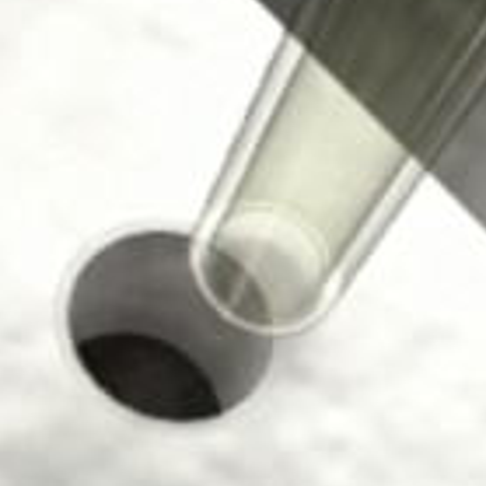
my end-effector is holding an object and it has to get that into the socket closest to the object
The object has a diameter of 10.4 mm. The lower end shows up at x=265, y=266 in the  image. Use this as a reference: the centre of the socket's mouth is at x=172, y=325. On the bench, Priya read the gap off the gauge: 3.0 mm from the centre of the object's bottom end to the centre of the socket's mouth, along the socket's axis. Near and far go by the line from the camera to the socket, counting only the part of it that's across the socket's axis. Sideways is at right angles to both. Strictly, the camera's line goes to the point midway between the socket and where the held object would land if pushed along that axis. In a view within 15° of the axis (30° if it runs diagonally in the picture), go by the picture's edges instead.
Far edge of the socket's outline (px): x=213, y=244
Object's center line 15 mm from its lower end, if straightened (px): x=320, y=161
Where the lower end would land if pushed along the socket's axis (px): x=255, y=284
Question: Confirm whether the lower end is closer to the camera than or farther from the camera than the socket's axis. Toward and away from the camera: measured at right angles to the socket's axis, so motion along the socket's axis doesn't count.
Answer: Farther
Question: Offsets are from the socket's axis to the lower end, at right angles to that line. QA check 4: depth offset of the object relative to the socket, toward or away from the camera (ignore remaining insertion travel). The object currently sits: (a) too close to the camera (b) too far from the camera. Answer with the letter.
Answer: b
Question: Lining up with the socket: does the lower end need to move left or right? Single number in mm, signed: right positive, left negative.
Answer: -3.7
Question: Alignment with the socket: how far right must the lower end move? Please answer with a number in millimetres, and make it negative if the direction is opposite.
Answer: -3.7
